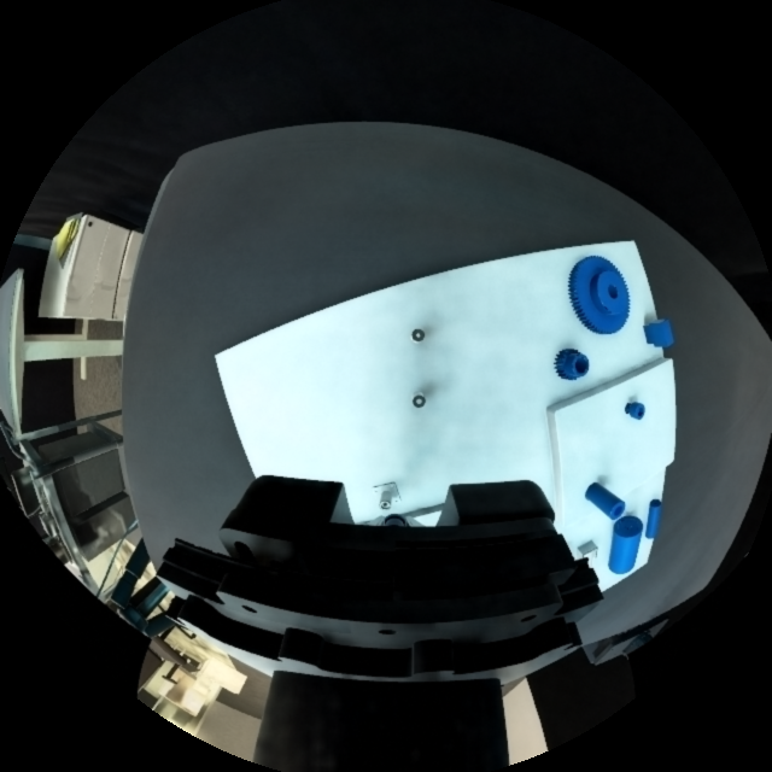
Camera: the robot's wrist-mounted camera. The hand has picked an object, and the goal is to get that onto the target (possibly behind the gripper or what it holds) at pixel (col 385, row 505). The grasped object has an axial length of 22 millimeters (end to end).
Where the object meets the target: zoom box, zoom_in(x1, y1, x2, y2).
zoom_in(320, 450, 450, 580)
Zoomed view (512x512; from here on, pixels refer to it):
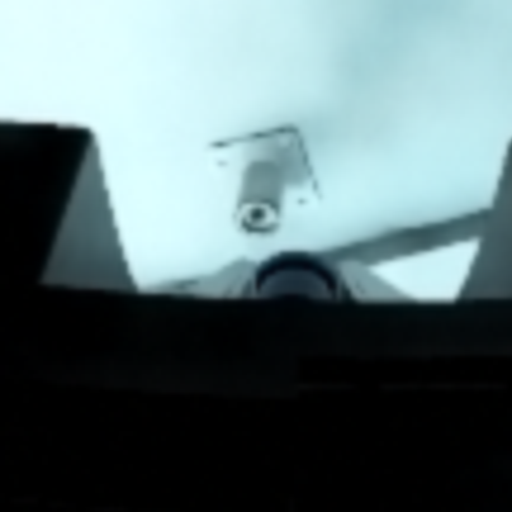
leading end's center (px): (295, 288)
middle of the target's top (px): (257, 219)
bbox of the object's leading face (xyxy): [248, 248, 341, 327]
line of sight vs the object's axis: 27.5°
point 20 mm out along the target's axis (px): (248, 282)
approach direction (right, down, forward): [0.07, -0.11, 0.99]
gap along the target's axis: 20.6 mm
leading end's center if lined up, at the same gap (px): (248, 284)
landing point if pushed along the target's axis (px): (299, 222)
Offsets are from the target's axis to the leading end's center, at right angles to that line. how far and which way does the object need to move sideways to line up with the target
7.3 mm left
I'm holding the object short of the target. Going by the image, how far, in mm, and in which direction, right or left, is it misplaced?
7.3 mm, right
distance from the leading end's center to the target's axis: 7.3 mm
